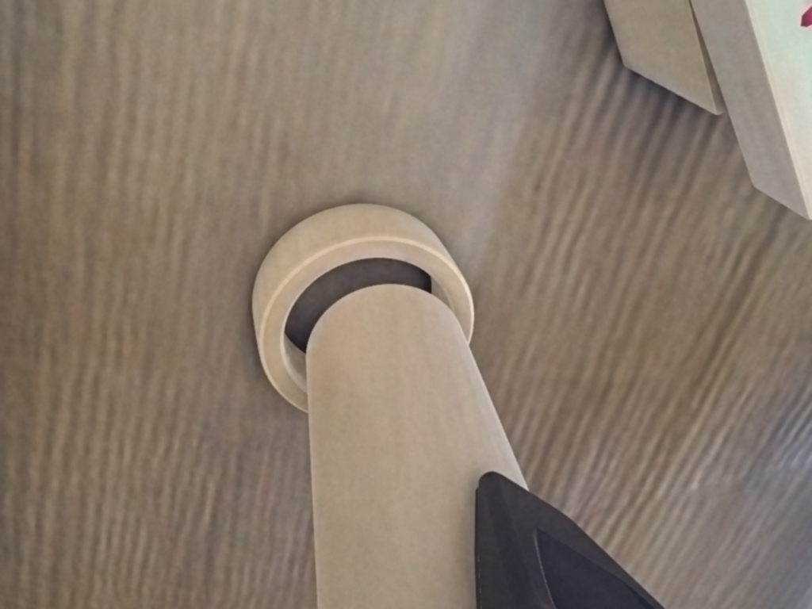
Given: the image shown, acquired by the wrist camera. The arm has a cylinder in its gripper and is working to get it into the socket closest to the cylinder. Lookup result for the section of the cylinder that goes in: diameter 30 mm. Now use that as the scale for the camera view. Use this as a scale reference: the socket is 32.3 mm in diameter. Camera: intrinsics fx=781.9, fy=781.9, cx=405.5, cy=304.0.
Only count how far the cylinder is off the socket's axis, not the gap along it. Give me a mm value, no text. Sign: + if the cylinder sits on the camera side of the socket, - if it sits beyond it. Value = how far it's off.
-2.3

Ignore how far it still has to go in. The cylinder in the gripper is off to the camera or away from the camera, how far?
Away from the camera, 2.3 mm.

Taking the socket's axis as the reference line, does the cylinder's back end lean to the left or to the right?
Left

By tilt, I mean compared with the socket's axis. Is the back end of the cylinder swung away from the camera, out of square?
No

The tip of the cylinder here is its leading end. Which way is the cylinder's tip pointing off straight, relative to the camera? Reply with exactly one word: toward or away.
away
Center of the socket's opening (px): (370, 337)
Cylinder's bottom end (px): (386, 356)
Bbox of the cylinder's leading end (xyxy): [305, 283, 464, 422]
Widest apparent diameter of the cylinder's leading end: 160 px
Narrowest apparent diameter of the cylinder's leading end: 136 px
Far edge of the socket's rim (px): (396, 400)
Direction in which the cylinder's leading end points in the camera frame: [-0.14, -0.45, 0.88]
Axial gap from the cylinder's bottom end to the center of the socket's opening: 4.3 mm
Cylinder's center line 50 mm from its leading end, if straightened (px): (469, 563)
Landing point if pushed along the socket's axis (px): (381, 343)
